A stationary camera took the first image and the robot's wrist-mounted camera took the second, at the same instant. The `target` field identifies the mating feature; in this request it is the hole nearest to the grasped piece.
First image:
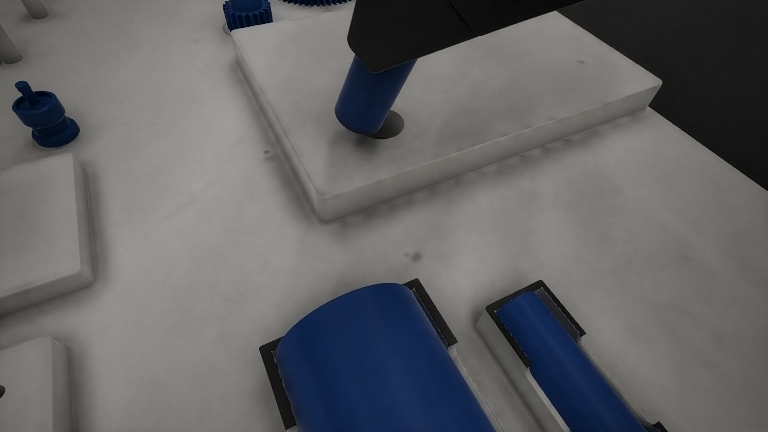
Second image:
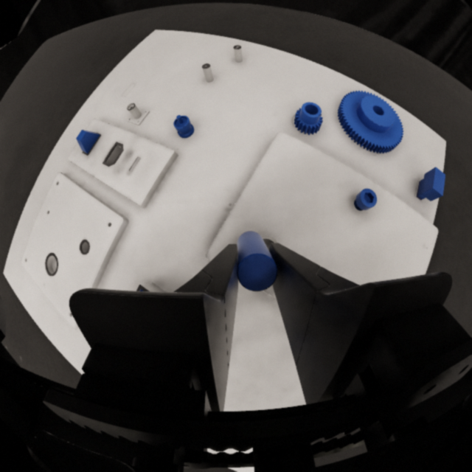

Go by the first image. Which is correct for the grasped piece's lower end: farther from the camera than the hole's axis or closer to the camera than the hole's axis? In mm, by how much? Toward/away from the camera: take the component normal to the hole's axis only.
6.4 mm closer

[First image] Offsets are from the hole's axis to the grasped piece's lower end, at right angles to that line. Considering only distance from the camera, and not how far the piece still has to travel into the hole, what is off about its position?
It is too close to the camera

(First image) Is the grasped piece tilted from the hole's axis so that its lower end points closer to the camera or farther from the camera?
farther

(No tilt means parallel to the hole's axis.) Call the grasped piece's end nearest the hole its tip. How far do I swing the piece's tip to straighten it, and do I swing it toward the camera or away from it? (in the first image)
7°, toward the camera

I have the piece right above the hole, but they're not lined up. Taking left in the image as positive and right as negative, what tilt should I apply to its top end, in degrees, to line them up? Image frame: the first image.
19°

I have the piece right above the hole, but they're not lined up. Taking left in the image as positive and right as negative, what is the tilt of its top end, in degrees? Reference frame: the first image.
-19°

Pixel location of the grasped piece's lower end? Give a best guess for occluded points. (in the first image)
(358, 116)

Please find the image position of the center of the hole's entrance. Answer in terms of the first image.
(380, 122)

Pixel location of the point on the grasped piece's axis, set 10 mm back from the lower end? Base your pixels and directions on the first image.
(368, 94)

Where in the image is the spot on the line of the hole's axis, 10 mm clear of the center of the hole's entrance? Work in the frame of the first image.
(381, 98)

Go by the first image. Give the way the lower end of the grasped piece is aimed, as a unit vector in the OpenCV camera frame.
[-0.37, 0.49, 0.79]

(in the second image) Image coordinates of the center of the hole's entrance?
(265, 249)

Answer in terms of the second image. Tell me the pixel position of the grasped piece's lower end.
(250, 243)

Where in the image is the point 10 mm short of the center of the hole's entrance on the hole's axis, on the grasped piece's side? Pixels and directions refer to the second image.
(266, 247)

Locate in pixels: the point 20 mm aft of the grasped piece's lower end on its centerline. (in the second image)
(252, 253)

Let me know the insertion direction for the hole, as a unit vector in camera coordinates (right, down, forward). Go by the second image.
[0.10, 0.14, 0.99]

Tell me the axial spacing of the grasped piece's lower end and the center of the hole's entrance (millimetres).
7.3

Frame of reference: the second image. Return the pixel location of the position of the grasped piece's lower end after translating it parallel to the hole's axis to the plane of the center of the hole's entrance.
(250, 245)

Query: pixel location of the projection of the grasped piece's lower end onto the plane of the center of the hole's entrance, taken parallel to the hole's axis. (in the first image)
(358, 134)

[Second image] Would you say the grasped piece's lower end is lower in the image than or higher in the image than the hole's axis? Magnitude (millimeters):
2.7 mm higher
